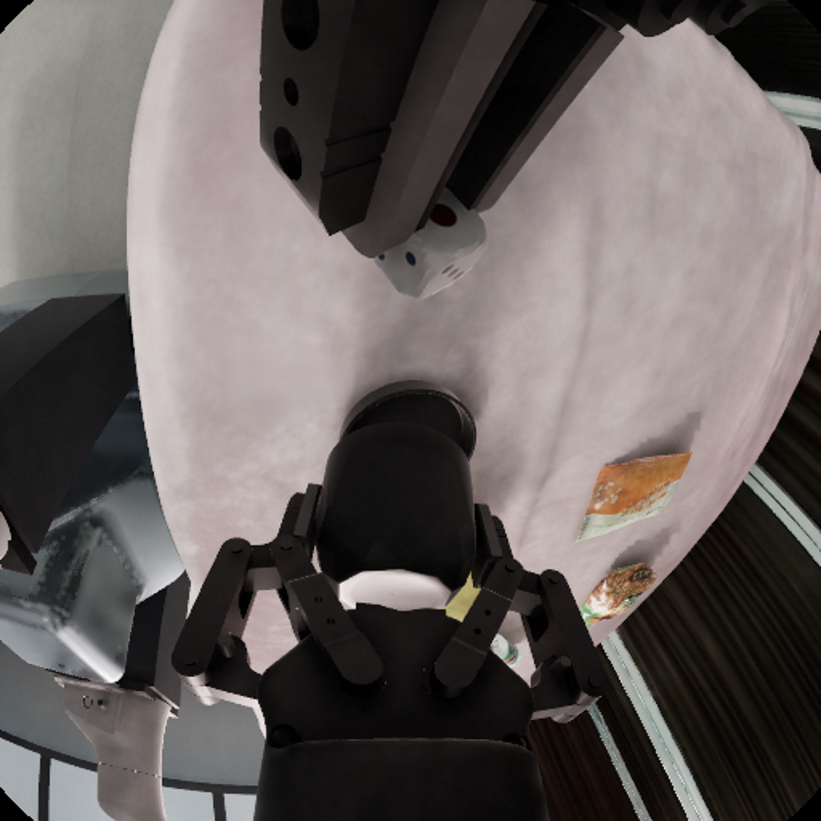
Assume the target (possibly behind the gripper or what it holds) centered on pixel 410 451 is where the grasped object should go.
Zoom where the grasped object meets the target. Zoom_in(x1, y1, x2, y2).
zoom_in(190, 290, 580, 680)
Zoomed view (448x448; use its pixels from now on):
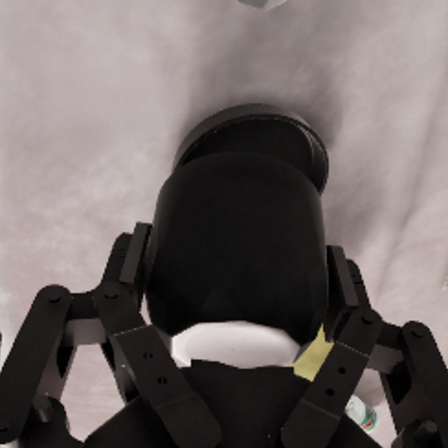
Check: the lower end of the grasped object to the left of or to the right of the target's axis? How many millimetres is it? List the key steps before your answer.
Leading end at (238, 216), target at (252, 185)
Gap along the axis ≈ 25.0 mm
Pushed straight in, it lands at (228, 183)
Its miss has a component of 22.3 px left
Scale that way ≈ 1.99 px/mm
Offset = 22.3 / 1.99 = 11.2 mm
Answer: 11.2 mm left
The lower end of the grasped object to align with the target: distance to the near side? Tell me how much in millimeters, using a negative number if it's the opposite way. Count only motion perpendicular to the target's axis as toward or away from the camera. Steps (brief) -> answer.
Leading end at (238, 216), target at (252, 185)
Gap along the axis ≈ 25.0 mm
Pushed straight in, it lands at (228, 183)
Its miss has a component of 10.4 px to the near side
Scale that way ≈ 1.52 px/mm
Offset = 10.4 / 1.52 = 6.8 mm
Answer: -6.8
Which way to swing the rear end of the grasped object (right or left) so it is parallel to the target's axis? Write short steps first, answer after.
Leading end at (238, 216)
50 mm back along its center line: (235, 311)
If it were straight, that would be at (267, 305)
The difference has a component of 31.7 px left
At about 2.66 px/mm, that's 31.7 / 2.66 = 11.9 mm
Its rear end leans asin(11.9 / 50) = 14° that way, so its leading end points right
Answer: right
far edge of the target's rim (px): (268, 235)
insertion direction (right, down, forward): [-0.23, -0.53, 0.81]
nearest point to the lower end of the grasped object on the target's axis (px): (265, 218)
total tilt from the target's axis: 14°
